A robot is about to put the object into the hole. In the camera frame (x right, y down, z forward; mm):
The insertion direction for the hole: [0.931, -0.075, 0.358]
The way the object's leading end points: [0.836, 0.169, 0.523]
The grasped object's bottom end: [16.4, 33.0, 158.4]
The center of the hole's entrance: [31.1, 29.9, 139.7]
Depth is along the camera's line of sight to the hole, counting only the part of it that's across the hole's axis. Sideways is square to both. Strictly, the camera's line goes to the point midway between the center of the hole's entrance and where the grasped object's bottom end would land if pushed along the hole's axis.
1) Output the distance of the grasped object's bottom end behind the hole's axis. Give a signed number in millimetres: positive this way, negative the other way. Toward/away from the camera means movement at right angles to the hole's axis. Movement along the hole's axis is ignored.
+23
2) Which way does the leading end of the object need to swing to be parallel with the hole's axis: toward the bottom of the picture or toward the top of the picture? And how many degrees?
up, 10°
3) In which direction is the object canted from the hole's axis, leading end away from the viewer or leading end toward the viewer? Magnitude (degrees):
away, 15°
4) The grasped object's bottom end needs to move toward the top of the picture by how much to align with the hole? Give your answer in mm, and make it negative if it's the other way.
-4
